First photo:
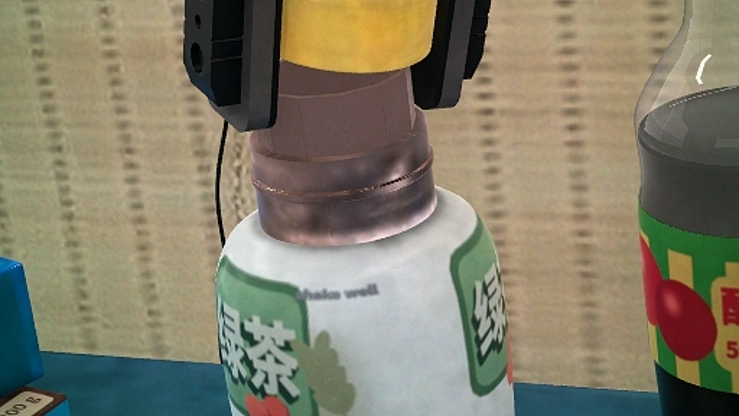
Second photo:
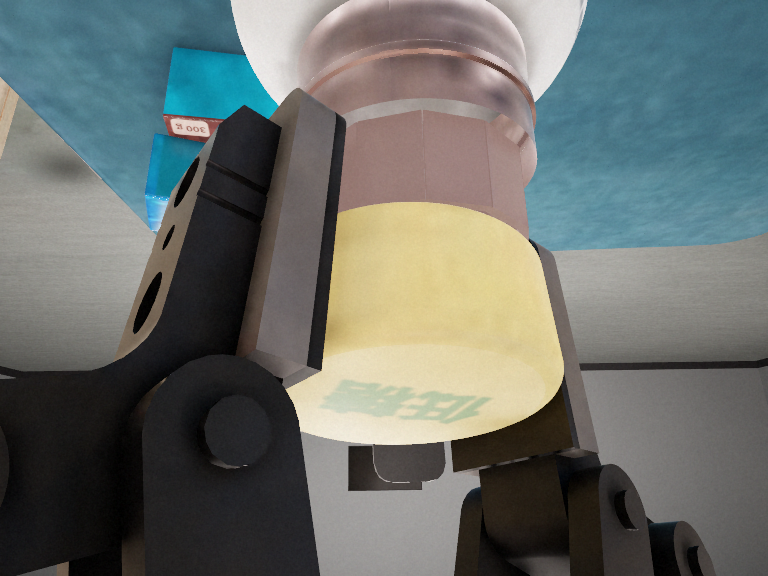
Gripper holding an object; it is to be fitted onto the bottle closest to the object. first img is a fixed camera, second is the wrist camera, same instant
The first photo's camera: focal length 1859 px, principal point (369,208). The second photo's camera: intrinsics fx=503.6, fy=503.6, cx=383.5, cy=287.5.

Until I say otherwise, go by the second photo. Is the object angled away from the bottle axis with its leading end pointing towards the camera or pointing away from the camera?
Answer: away
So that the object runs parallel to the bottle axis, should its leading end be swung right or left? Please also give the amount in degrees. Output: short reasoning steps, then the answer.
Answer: Leading end at (401,294)
10 mm back along its center line: (405,355)
If it were straight, that would be at (403,361)
The difference has a component of 1.7 px right
At about 7.15 px/mm, that's 1.7 / 7.15 = 0.2 mm
Its rear end leans asin(0.2 / 10) = 1° that way, so its leading end points left
Answer: right, 1°
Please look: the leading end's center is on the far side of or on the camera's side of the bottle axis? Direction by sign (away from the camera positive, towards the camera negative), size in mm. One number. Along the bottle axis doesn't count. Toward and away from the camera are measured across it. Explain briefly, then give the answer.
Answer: The second photo: leading end at (401,294), bottle at (416,253)
The first photo: leading end at (337,35), bottle at (330,71)
Let g be the gap along the axis, d the offset away from the second photo's camera, and s the offset to the right in the second photo
s ≈ -2.5 mm
In the second photo it looks 6.0 mm out along the axis: 0.92 g + 0.38 d + 0.01 s = 6.0
In the first photo it looks 2.7 mm across the axis (right is positive): -0.93 d - 0.36 s = 2.7
Solving: g = 7.3 mm, d = -1.9 mm
Answer: -1.9
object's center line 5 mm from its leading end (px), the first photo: (340,13)
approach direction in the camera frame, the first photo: [0.12, 0.92, 0.37]
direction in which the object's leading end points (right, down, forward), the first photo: [-0.12, 0.88, 0.46]
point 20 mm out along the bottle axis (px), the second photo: (421,381)
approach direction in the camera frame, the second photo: [-0.02, -0.95, 0.32]
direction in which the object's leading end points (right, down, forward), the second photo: [-0.02, -0.84, 0.55]
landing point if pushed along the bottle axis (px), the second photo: (400,248)
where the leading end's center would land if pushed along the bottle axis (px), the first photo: (342,67)
